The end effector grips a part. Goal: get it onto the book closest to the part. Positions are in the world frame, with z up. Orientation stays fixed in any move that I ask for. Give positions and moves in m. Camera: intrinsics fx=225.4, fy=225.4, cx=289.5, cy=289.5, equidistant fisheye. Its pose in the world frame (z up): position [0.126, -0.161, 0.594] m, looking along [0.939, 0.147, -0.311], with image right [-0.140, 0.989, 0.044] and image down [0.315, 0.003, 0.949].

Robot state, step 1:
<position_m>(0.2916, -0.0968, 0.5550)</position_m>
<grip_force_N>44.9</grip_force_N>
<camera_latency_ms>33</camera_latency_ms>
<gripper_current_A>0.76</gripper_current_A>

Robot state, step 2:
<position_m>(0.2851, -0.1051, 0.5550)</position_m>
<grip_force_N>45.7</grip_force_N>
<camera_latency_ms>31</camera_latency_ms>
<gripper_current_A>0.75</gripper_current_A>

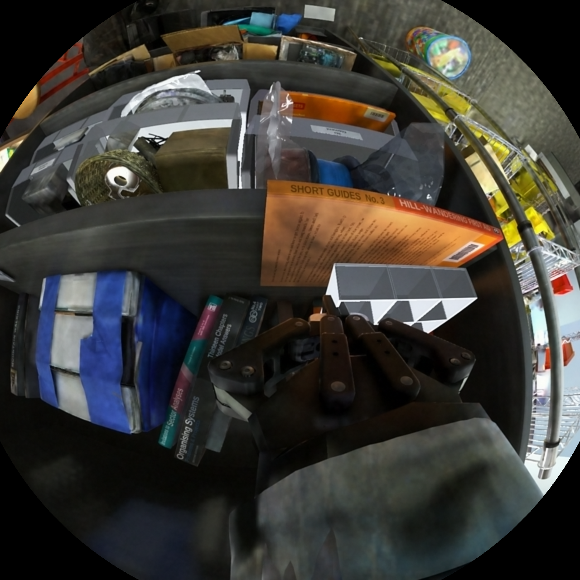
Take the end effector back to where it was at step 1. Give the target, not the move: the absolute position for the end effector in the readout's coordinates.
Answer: (0.2916, -0.0968, 0.5550)
